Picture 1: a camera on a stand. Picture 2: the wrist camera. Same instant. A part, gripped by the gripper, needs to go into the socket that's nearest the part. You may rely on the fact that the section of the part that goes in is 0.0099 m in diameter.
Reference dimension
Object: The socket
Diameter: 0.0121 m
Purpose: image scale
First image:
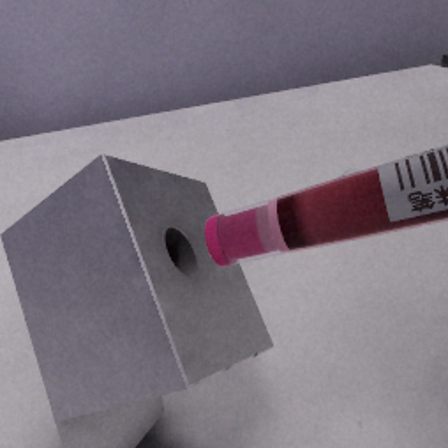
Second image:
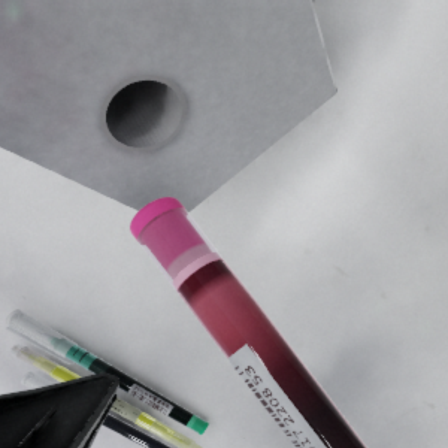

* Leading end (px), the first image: [213, 242]
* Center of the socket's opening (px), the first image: [181, 251]
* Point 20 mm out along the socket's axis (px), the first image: [267, 208]
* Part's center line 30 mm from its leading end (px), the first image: [410, 192]
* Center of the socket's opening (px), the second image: [145, 116]
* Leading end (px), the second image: [153, 214]
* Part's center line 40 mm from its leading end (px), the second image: [295, 398]
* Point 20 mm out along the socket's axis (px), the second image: [207, 221]
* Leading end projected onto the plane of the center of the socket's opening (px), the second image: [122, 160]
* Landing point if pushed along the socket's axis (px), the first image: [166, 265]

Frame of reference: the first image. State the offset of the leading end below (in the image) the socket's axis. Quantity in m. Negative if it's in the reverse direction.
0.0013

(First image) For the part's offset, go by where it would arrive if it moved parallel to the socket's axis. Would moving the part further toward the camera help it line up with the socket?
No

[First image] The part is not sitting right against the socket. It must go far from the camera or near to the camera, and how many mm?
Far from the camera, by 9.1 mm.

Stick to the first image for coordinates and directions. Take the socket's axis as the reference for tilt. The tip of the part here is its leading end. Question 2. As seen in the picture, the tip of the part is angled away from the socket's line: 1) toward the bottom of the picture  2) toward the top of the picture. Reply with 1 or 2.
2

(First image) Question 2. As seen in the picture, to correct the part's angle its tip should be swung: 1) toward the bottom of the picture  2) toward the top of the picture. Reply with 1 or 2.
1

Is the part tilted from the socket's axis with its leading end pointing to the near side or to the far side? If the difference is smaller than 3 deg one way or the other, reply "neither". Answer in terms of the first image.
neither
